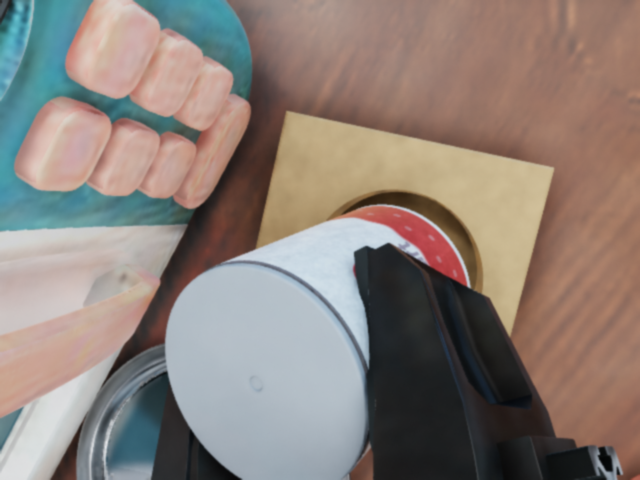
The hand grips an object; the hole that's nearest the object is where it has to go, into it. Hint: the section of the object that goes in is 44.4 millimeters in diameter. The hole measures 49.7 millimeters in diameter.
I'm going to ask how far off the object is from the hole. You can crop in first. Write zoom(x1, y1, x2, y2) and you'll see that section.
zoom(220, 90, 600, 470)
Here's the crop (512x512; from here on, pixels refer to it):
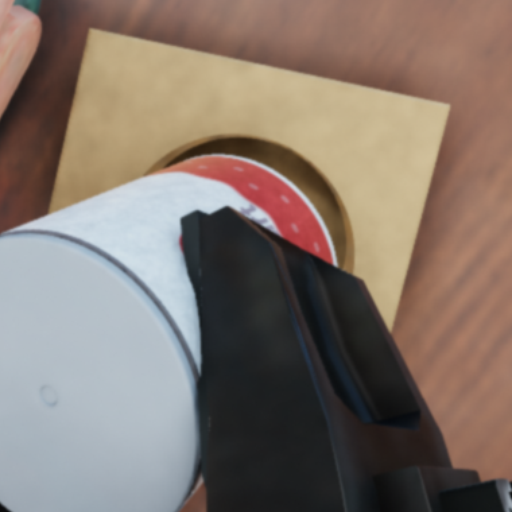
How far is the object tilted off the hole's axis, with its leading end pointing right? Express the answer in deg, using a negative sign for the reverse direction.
+20
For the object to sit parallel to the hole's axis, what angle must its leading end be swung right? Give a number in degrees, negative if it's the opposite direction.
-20
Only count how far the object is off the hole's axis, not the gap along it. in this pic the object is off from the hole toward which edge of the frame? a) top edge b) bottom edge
b
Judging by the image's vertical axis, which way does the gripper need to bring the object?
Up
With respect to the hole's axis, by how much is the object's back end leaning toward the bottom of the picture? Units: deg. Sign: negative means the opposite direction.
+11
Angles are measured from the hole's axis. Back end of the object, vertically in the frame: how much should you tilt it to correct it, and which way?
11°, up
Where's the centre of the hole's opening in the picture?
(232, 253)
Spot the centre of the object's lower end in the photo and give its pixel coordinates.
(228, 264)
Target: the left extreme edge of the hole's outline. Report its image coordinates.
(115, 250)
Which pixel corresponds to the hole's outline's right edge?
(354, 255)
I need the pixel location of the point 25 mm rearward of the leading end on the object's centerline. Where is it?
(169, 307)
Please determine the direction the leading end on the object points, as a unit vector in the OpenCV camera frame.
[0.50, -0.23, 0.83]
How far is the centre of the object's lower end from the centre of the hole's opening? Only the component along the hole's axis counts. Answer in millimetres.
Can't tell exactly when looking along the axis: about 7 to 25 mm. A side view would help.
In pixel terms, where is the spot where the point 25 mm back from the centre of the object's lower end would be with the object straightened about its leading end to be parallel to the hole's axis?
(219, 282)
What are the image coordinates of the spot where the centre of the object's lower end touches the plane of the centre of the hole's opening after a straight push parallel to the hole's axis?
(231, 257)
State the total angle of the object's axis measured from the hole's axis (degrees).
23°
